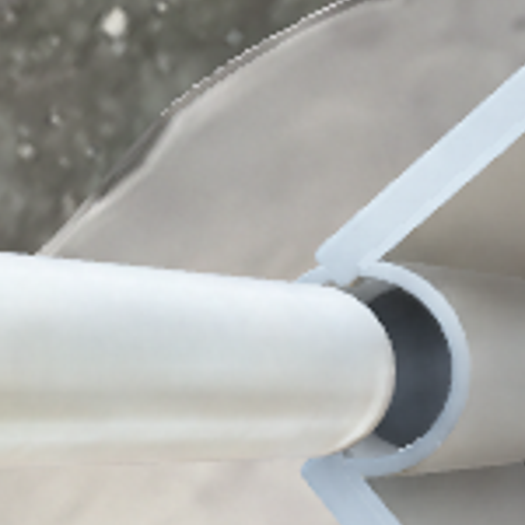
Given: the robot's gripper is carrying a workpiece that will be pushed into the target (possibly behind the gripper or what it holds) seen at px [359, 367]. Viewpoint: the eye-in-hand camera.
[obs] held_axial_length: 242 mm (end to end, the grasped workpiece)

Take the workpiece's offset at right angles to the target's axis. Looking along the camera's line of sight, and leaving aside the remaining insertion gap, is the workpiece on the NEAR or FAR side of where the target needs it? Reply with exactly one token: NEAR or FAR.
FAR
